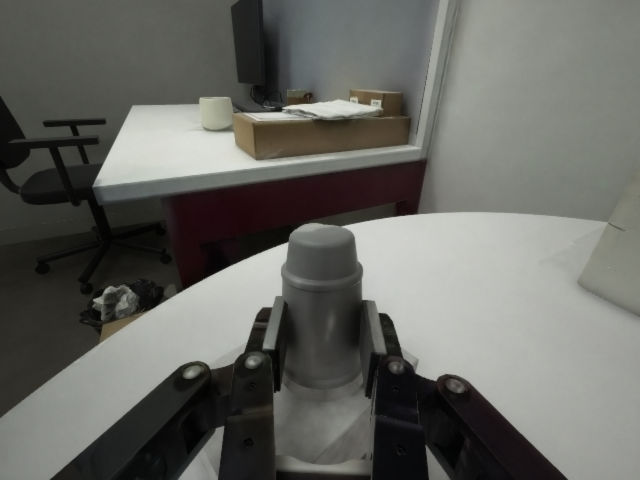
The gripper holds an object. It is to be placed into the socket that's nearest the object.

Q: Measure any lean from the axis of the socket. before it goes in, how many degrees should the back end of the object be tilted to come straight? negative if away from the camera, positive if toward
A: +9.2°
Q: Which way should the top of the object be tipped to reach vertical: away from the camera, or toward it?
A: toward
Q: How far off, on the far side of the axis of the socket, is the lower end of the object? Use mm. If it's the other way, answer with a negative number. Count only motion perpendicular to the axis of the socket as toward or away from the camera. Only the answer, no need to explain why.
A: -4.2
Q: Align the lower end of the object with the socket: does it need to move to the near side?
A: no
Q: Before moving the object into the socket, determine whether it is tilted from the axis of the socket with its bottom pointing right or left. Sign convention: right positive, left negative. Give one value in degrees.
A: 0.6
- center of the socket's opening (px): (321, 358)
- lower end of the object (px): (322, 357)
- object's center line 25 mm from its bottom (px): (322, 315)
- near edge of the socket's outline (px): (320, 402)
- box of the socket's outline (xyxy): [275, 324, 368, 401]
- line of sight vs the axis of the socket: 40.0°
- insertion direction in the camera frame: [-0.02, 0.88, 0.48]
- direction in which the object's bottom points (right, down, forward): [-0.01, 0.94, 0.33]
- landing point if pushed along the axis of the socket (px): (321, 364)
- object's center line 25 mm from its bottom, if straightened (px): (323, 321)
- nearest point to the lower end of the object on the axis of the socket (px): (322, 350)
